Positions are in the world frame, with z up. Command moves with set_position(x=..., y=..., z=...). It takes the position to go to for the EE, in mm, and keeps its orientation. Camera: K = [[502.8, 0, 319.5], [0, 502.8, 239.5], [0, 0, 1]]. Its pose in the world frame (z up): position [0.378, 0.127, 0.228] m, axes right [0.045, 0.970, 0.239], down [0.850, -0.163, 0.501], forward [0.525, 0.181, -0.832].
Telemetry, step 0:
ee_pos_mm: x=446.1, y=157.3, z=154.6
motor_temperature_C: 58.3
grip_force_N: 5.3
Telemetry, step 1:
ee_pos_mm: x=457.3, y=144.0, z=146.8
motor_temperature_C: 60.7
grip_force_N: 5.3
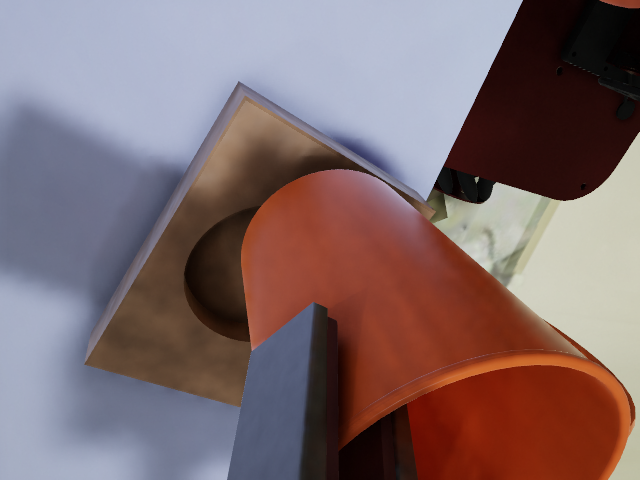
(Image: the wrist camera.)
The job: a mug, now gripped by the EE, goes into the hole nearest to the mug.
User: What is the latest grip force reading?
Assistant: 5.3 N

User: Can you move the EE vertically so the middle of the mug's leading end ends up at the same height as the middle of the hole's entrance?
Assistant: set_position(x=457.3, y=144.0, z=129.8)

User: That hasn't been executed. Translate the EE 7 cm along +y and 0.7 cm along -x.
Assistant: set_position(x=450.3, y=214.0, z=146.8)
